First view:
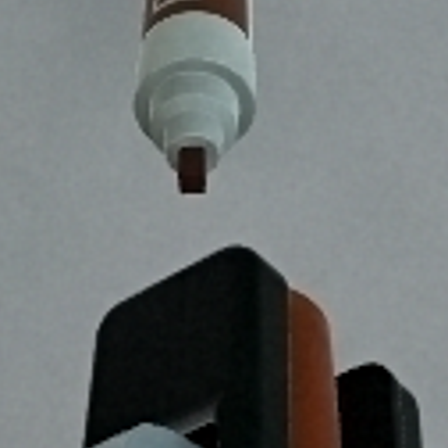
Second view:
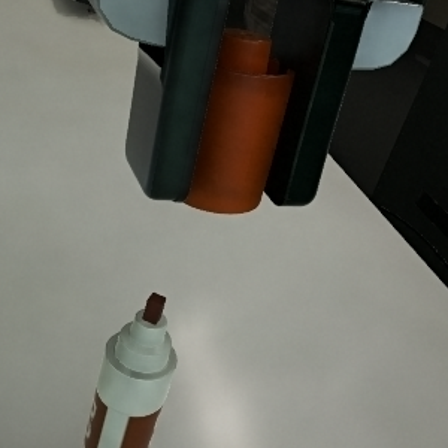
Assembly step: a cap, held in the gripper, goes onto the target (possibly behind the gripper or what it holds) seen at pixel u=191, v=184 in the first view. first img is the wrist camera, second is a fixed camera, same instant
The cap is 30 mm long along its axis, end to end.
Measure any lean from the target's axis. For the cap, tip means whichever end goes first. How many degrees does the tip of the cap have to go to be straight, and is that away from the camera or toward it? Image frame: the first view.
5.5°, away from the camera
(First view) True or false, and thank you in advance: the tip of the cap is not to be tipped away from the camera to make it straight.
False
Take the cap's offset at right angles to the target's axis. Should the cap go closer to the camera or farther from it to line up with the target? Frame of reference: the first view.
Farther
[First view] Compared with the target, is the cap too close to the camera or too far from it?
Too close
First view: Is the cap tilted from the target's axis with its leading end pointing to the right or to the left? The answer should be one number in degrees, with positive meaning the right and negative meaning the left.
1.0
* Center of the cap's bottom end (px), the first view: (249, 332)
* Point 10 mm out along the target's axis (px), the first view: (190, 235)
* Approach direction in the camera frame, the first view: [0.04, -0.55, 0.84]
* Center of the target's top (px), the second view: (157, 298)
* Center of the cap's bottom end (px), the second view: (213, 193)
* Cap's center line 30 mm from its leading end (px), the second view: (245, 35)
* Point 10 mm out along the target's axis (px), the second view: (167, 262)
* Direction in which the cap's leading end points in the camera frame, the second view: [-0.17, 0.89, 0.43]
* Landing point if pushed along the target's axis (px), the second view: (172, 328)
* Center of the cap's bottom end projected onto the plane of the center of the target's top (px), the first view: (246, 142)
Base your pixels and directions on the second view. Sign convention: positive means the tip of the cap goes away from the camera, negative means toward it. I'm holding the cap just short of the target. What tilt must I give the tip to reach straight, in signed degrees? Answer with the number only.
2.5
